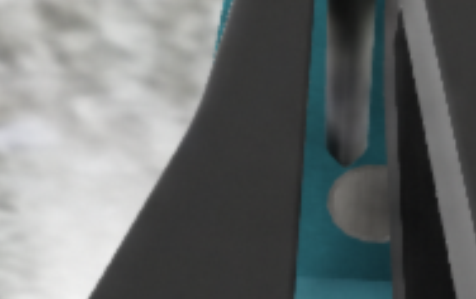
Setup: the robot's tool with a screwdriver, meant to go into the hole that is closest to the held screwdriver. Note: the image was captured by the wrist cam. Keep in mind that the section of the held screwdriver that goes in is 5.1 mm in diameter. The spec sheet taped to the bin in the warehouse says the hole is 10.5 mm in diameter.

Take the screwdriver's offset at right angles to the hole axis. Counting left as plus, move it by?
-4.1 mm
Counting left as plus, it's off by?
4.1 mm
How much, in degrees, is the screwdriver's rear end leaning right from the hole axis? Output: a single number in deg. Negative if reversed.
0
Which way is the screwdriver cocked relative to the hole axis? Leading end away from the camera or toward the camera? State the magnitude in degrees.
7° away
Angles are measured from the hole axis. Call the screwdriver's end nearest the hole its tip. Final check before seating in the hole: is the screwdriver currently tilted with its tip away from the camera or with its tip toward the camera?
It is tilted with its tip 7° away from the camera.
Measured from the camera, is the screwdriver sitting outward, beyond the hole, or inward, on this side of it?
Outward
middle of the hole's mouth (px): (375, 202)
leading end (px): (345, 164)
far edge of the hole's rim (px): (377, 169)
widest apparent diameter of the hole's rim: 85 px
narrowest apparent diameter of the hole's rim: 67 px
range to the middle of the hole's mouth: 14.6 cm
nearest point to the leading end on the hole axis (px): (377, 175)
